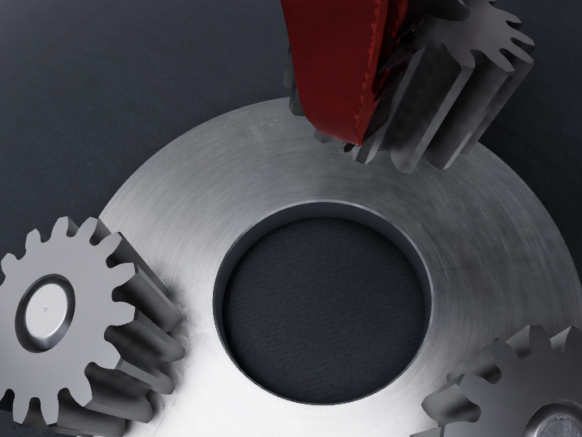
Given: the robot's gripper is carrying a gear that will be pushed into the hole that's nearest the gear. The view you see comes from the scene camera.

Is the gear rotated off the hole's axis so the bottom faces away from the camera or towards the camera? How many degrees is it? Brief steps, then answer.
Bottom at (384, 97)
20 mm back along its center line: (417, 21)
If it were straight, that would be at (396, 16)
The difference has a component of 0.1 px towards the camera
At about 2.41 px/mm, that's 0.1 / 2.41 = 0.0 mm
Its upper end leans asin(0.0 / 20) = 0° that way
So: 0°

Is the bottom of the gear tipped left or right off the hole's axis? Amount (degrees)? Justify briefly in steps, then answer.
Bottom at (384, 97)
20 mm back along its center line: (417, 21)
If it were straight, that would be at (396, 16)
The difference has a component of 20.9 px right
At about 5.64 px/mm, that's 20.9 / 5.64 = 3.7 mm
Its upper end leans asin(3.7 / 20) = 11° that way, so its bottom points left
So: 11° left

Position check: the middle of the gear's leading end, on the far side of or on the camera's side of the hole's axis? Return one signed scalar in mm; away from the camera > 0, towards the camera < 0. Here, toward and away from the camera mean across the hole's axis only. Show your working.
Bottom at (384, 97), hole at (322, 291)
Gap along the axis ≈ 28.9 mm
Pushed straight in, it lands at (371, 180)
Its miss has a component of 115.5 px away from the camera
Scale that way ≈ 3.45 px/mm
Offset = 115.5 / 3.45 = 33.5 mm
So: 33.5
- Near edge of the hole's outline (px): (311, 403)
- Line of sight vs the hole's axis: 23°
